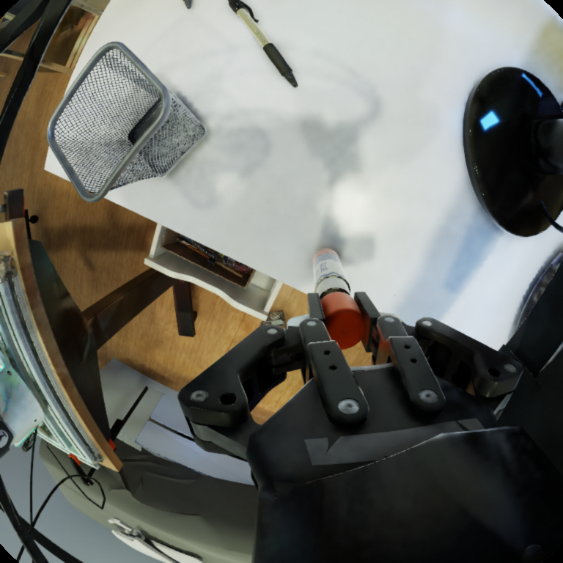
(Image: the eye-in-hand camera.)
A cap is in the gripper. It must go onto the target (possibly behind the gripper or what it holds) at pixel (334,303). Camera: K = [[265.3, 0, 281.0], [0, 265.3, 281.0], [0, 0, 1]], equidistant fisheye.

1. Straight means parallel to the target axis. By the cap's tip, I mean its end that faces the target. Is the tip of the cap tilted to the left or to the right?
The tip is tilted to the left.
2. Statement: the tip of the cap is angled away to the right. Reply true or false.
false
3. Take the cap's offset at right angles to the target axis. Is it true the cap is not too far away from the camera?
No
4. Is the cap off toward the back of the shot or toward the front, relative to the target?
Toward the back
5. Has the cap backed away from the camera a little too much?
Yes
